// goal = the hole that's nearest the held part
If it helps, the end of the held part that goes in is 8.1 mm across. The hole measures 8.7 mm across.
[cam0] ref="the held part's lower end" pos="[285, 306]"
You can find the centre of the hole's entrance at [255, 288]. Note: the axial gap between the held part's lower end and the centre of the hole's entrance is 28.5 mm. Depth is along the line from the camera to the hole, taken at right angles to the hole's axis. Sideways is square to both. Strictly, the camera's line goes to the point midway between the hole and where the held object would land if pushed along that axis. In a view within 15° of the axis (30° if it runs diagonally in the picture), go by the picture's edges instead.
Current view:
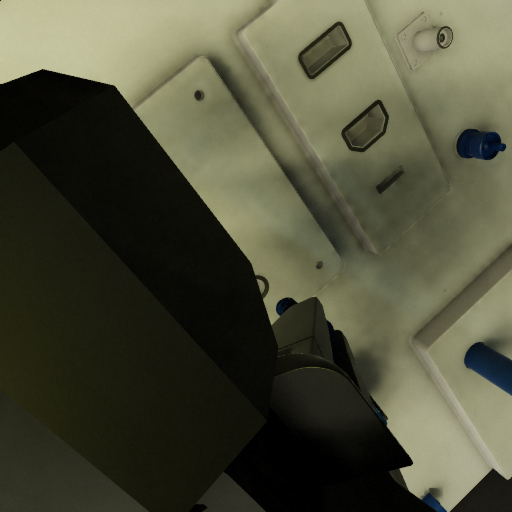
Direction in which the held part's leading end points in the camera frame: [-0.30, -0.24, 0.92]
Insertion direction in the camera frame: [-0.37, -0.30, 0.88]
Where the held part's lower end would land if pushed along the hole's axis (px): [257, 280]
